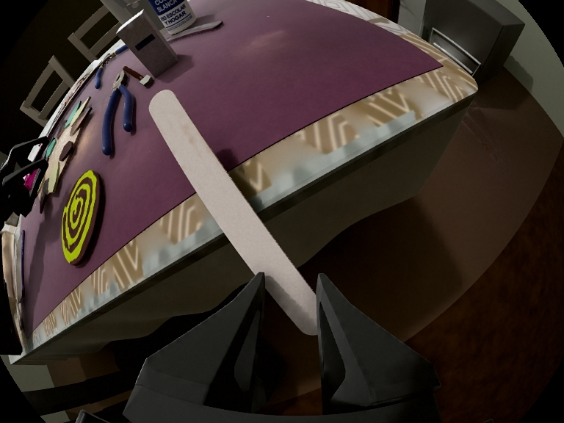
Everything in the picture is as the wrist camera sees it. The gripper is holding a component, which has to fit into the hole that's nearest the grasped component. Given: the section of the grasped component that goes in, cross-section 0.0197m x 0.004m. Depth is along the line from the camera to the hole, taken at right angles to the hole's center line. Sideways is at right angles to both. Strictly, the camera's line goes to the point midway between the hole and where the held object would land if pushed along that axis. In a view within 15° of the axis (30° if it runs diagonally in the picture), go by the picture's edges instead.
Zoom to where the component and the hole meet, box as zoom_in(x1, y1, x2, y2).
zoom_in(70, 0, 250, 180)
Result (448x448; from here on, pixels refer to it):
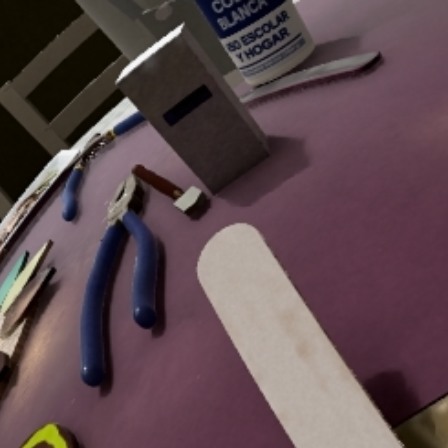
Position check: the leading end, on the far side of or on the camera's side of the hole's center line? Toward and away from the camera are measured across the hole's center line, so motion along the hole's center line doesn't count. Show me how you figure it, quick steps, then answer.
Leading end at (218,237), hole at (187,105)
Gap along the axis ≈ 156.3 mm
Pushed straight in, it lands at (213,87)
Its miss has a component of 15.7 px towards the camera
Scale that way ≈ 1.85 px/mm
Offset = 15.7 / 1.85 = 8.5 mm
Final answer: Camera's side
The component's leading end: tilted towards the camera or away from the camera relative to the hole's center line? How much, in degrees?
Towards, 13°
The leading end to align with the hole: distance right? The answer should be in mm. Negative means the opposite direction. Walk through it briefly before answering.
Leading end at (218,237), hole at (187,105)
Gap along the axis ≈ 156.3 mm
Pushed straight in, it lands at (213,87)
Its miss has a component of 25.0 px right
Scale that way ≈ 2.02 px/mm
Offset = 25.0 / 2.02 = 12.4 mm
Final answer: -12.4
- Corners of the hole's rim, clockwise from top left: (163,115), (202,85), (211,96), (172,125)
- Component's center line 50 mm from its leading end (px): (301,374)
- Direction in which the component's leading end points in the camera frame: [-0.58, -0.81, -0.01]
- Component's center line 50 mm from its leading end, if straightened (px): (234,359)
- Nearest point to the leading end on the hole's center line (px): (175,269)
